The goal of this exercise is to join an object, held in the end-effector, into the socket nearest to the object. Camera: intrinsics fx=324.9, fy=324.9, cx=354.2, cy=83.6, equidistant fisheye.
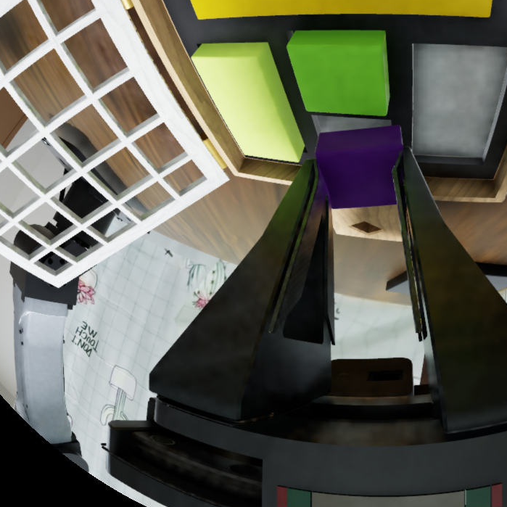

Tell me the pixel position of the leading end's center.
(364, 159)
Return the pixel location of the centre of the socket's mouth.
(354, 142)
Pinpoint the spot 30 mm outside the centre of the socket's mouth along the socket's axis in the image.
(338, 211)
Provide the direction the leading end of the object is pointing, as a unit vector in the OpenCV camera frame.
[0.05, -0.47, 0.88]
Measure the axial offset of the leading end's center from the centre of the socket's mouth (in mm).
11.4
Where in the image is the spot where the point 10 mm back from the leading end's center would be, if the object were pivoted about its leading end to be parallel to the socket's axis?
(359, 183)
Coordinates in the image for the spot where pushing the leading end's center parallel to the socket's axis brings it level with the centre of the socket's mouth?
(369, 133)
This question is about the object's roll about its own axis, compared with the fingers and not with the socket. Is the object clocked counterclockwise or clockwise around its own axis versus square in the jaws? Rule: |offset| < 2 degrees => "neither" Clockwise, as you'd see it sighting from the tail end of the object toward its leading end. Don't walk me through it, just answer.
neither
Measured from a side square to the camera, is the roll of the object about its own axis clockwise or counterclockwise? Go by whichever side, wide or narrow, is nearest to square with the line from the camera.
Counterclockwise
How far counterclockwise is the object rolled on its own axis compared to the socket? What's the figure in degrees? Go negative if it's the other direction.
4
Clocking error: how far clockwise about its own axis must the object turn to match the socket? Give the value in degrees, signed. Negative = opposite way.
4
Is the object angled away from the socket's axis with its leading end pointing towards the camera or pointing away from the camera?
Away
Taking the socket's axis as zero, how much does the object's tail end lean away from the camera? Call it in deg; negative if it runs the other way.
-16
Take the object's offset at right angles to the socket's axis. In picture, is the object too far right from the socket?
Yes
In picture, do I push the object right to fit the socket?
No
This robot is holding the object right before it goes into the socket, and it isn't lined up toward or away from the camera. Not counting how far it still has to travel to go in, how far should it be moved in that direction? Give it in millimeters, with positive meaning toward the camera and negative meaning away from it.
-7.4 mm
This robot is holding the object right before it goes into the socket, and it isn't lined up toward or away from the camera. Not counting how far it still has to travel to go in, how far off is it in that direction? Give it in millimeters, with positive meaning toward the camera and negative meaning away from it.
+7.4 mm
